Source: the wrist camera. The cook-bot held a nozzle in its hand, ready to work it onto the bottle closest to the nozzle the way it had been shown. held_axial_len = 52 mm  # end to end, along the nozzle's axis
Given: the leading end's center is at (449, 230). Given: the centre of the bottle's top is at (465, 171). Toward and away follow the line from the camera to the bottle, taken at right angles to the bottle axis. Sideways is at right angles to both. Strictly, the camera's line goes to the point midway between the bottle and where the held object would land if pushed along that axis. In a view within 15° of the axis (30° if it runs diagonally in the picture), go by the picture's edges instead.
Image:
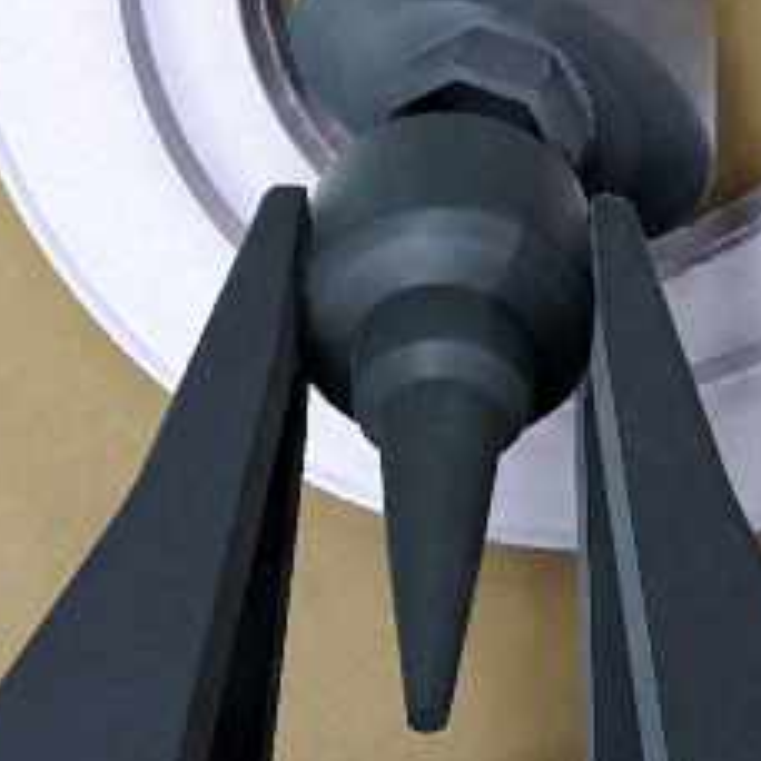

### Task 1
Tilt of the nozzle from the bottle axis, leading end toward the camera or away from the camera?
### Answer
Toward
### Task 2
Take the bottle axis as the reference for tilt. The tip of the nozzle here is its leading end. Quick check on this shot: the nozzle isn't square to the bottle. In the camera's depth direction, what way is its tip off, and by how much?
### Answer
Toward the camera, 8.8°
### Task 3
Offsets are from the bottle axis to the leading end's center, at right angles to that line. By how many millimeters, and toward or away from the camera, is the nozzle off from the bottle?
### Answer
4.3 mm away from the camera.
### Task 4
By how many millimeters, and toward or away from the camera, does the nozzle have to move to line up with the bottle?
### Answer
4.3 mm toward the camera.
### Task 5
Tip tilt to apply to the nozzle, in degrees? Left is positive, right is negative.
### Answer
-12.9°
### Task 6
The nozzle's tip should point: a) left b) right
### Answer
b
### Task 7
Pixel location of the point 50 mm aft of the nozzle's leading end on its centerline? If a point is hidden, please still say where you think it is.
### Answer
(429, 693)
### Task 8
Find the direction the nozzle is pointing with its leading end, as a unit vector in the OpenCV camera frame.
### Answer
[-0.02, -0.54, 0.84]
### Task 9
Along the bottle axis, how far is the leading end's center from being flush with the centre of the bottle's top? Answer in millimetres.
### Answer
4.2 mm
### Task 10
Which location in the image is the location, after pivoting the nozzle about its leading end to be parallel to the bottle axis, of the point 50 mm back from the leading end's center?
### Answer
(303, 549)
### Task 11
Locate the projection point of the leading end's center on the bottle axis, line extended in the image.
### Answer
(457, 186)
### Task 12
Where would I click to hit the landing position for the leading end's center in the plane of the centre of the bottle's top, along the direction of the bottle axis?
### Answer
(457, 213)
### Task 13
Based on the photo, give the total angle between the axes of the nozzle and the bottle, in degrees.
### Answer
15.6°
